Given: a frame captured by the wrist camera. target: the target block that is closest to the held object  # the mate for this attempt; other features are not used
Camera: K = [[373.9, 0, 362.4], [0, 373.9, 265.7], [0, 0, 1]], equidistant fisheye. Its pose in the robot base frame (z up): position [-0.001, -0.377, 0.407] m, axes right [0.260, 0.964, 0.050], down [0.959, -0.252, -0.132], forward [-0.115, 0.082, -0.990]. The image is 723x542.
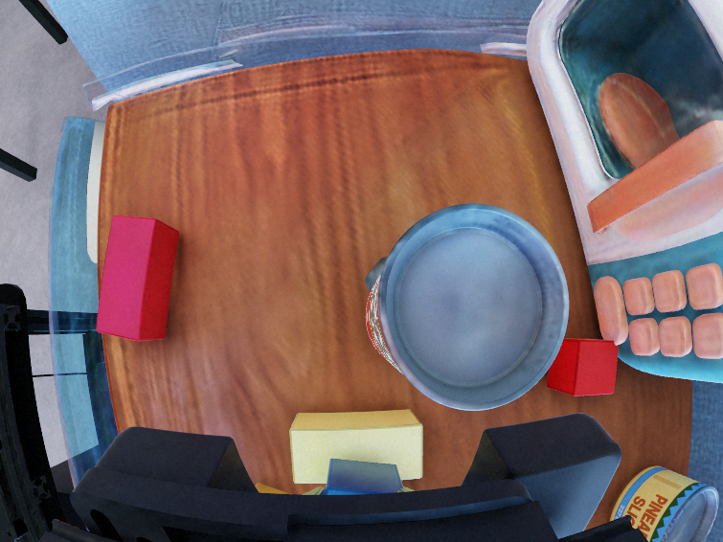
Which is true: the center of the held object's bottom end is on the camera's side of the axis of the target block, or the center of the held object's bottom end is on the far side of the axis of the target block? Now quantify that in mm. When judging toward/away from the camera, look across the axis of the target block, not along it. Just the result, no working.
far side, 13 mm
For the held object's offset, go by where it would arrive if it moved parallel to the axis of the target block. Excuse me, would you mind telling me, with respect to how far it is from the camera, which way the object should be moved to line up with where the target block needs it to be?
Nearer the camera
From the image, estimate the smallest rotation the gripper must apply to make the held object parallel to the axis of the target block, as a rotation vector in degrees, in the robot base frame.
[-2, -2, 0]
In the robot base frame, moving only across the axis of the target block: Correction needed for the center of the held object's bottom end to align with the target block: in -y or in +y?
+y
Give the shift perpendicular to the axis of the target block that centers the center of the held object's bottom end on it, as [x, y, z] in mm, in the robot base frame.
[-13.1, 2.9, 0.0]
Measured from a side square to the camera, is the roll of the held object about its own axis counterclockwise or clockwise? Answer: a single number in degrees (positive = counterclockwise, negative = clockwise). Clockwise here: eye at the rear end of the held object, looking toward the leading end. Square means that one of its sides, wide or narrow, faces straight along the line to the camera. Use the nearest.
-9
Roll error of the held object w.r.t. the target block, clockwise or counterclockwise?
clockwise
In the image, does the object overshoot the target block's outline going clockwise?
Yes.
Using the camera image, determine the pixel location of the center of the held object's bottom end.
(359, 489)
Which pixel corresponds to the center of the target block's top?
(357, 456)
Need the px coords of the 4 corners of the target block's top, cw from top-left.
(288, 428), (423, 423), (423, 478), (293, 484)
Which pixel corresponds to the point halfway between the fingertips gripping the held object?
(356, 494)
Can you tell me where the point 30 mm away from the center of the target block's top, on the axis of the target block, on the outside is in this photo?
(360, 483)
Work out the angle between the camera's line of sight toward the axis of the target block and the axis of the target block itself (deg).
22 deg
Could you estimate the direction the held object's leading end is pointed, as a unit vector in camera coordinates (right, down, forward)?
[-0.03, 0.09, 1.00]
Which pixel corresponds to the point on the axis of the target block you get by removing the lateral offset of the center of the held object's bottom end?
(358, 463)
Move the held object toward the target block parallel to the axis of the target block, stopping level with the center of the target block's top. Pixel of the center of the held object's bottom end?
(358, 481)
